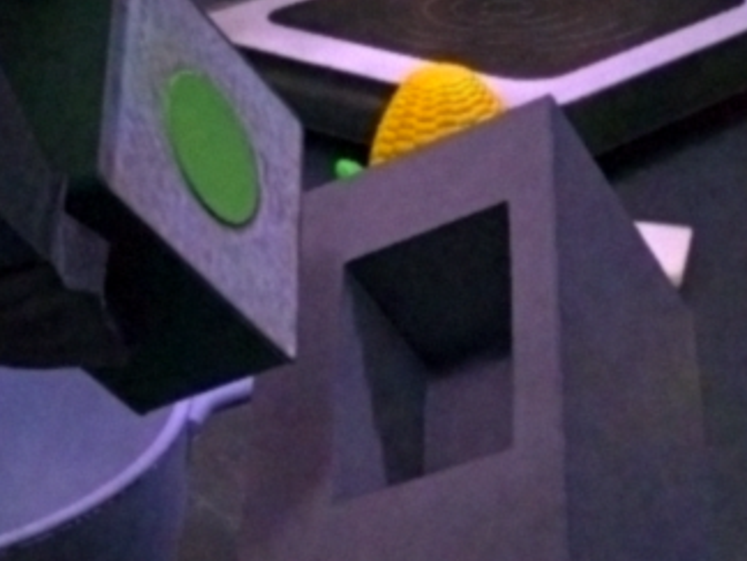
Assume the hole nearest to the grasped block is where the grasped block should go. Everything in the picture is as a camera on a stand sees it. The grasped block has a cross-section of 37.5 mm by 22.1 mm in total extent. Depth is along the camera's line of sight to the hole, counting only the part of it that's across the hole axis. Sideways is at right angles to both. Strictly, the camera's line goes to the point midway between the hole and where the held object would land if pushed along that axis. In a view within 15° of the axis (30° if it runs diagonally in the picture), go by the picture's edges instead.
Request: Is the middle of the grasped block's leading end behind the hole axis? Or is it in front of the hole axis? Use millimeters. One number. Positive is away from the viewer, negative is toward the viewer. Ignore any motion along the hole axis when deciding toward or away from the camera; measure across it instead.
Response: 15.2

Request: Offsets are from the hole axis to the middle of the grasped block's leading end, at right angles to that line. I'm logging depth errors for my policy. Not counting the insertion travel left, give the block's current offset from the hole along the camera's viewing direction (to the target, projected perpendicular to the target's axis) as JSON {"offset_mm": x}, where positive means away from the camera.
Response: {"offset_mm": 15.2}

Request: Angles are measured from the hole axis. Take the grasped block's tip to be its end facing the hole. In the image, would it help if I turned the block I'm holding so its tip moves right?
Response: No

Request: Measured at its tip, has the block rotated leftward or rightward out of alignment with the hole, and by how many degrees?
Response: Rightward, 3.7°

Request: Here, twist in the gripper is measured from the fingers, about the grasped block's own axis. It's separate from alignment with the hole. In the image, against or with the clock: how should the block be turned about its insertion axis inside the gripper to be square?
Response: with the clock

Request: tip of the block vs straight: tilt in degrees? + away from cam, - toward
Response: +4.6°
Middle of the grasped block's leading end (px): [226, 270]
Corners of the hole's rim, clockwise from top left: [341, 263], [510, 198], [514, 447], [329, 506]
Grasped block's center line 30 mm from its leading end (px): [77, 125]
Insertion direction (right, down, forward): [0.53, 0.53, 0.66]
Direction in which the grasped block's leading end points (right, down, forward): [0.55, 0.45, 0.71]
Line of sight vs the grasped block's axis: 49.9°
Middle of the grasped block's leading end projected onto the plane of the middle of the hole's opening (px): [297, 351]
